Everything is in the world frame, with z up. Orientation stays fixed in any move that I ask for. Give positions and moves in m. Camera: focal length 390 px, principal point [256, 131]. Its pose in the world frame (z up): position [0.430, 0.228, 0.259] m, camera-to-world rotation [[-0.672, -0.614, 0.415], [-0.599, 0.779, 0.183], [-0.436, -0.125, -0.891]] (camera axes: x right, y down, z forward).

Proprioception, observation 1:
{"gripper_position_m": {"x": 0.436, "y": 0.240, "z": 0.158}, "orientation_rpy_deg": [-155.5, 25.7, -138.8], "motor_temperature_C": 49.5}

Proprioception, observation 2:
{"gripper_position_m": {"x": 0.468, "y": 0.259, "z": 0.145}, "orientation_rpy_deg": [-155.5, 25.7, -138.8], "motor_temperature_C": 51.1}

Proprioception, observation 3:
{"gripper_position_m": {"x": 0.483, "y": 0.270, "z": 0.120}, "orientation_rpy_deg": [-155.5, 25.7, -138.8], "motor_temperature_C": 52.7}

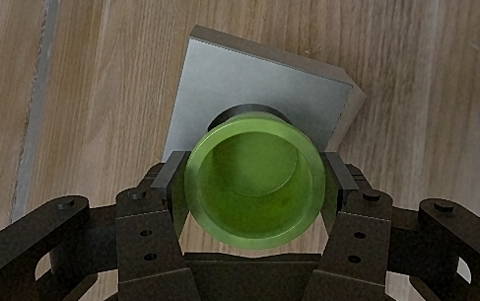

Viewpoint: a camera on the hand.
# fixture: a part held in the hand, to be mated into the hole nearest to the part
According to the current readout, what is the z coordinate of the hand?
0.120 m

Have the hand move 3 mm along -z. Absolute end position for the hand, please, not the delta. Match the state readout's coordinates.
{"x": 0.483, "y": 0.270, "z": 0.117}
